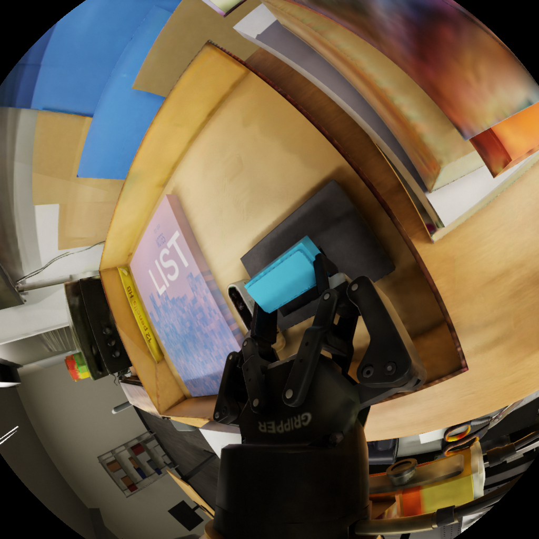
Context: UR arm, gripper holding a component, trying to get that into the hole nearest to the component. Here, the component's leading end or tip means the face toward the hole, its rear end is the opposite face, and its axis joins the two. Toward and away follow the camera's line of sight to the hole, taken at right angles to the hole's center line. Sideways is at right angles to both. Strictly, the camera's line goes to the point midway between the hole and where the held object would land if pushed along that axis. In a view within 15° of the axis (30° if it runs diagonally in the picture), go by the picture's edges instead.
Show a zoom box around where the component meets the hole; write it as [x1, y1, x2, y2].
[220, 210, 390, 380]
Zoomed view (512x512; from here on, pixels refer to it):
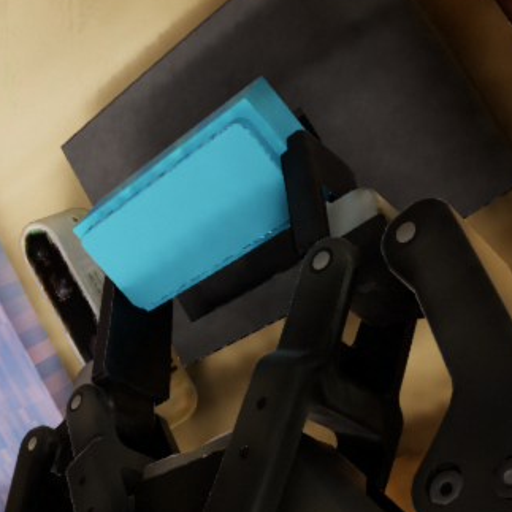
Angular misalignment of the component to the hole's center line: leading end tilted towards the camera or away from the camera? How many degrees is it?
Away, 5 degrees
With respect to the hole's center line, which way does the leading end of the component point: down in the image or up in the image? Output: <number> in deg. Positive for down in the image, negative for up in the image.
-18
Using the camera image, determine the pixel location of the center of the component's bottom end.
(210, 186)
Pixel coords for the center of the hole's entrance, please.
(242, 223)
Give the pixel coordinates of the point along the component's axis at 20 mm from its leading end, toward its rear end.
(189, 218)
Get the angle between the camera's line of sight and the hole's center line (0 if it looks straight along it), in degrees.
30 degrees
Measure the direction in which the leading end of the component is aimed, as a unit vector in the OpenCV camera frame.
[0.35, -0.40, 0.85]
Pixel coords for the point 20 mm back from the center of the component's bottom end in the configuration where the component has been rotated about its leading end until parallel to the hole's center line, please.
(172, 199)
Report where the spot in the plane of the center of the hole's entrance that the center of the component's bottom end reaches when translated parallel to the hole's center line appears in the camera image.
(230, 179)
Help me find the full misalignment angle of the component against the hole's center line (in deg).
19 degrees
